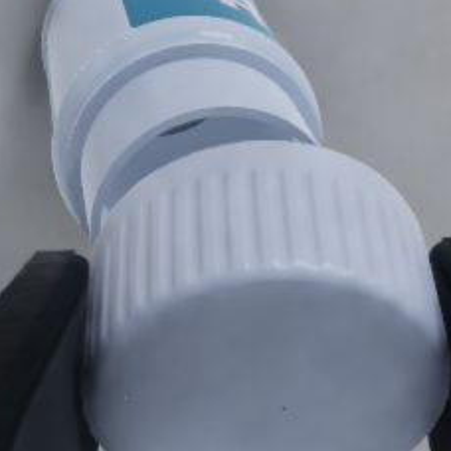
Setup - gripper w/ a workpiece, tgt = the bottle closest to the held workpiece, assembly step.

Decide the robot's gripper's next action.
Swing the workpiece's back end 12 deg right and 11 deg toward the camera, pivoting on its leading end. Move the workpiece 0.0024 m left and 0.0028 m away from the camera. Then push it straight on.
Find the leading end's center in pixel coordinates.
(258, 268)
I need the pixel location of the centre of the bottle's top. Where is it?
(218, 223)
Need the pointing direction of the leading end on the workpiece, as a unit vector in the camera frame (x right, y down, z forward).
[-0.09, -0.60, 0.80]
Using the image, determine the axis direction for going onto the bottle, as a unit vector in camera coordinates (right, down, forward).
[-0.23, -0.38, 0.90]
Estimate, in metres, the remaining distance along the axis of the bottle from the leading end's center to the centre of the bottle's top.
0.0168 m
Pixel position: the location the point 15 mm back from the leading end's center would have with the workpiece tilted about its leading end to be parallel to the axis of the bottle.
(290, 347)
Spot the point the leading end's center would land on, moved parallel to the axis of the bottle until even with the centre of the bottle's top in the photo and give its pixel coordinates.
(230, 197)
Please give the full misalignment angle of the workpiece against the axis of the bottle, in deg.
16 deg
